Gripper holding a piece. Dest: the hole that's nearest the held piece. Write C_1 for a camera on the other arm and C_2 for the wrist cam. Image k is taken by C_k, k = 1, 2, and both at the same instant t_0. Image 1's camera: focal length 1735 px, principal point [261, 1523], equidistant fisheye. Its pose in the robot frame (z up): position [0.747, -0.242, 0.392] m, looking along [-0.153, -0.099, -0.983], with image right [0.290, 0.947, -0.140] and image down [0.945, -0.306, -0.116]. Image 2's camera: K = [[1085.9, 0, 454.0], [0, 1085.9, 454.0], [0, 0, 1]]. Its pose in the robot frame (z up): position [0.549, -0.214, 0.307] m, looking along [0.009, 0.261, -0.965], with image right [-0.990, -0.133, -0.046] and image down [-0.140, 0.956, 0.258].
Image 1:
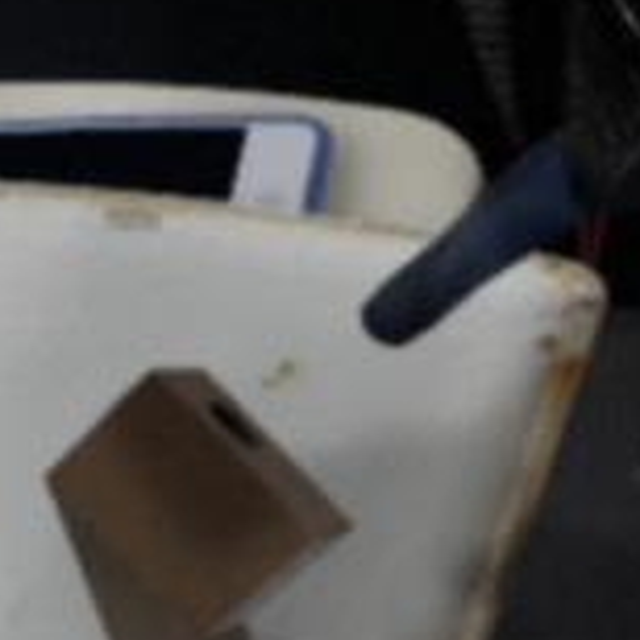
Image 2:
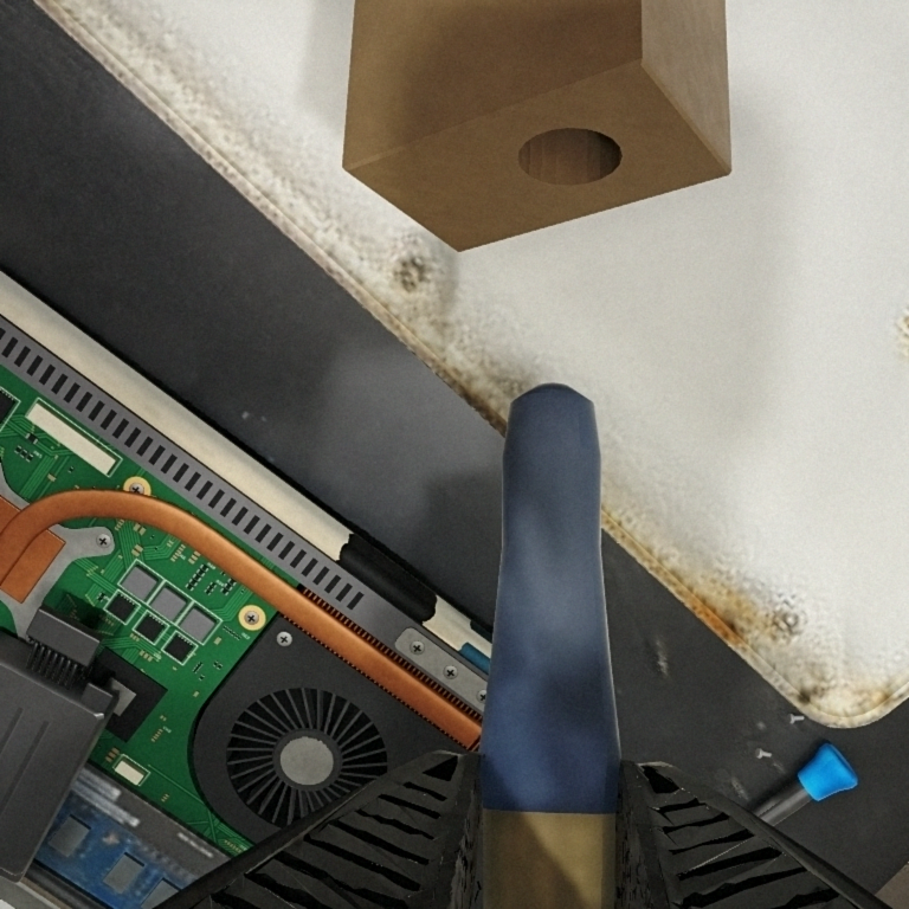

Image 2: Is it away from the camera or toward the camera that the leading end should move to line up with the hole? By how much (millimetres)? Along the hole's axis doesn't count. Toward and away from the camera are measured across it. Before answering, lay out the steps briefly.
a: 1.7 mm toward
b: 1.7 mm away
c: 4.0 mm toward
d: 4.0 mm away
Image 2: leading end at [552, 389], hole at [569, 157]
Image 1: leading end at [372, 335], hole at [235, 426]
Let g be the gap along the axis, d the offset away from image 2's camera, and s the offset to the right in image 2
s ≈ -1.6 mm
In image 2 it looks 24.6 mm out along the axis: 0.85 g + 0.53 d = 24.6
In image 1 it looks 3.8 mm across the axis (right is positive): 0.65 d - 0.76 s = 3.8
Solving: g = 26.5 mm, d = 4.0 mm
Answer: c
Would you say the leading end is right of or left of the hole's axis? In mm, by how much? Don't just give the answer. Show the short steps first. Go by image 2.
Leading end at [552, 389], hole at [569, 157]
Gap along the axis ≈ 26.6 mm
Pushed straight in, it lands at [555, 176]
Its miss has a component of 14.1 px left
Scale that way ≈ 8.69 px/mm
Offset = 14.1 / 8.69 = 1.6 mm
Answer: left, 1.6 mm
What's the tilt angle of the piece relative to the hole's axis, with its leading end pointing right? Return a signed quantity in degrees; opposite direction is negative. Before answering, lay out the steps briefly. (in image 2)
Leading end at [552, 389]
50 mm back along its center line: [548, 873]
If it were straight, that would be at [545, 873]
The difference has a component of 2.6 px right
At about 10.33 px/mm, that's 2.6 / 10.33 = 0.3 mm
Its back end leans asin(0.3 / 50) = 0° that way
Answer: 0
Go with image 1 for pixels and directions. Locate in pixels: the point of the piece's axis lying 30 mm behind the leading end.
[513, 218]
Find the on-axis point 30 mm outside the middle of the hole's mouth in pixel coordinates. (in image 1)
[369, 306]
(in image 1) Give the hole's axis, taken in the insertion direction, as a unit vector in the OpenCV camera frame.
[-0.70, 0.41, 0.59]
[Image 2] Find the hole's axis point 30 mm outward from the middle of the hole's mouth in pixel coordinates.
[567, 406]
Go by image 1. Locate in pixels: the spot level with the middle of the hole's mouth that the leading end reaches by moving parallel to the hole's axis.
[253, 439]
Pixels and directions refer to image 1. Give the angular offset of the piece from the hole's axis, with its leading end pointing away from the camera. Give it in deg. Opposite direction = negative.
-1
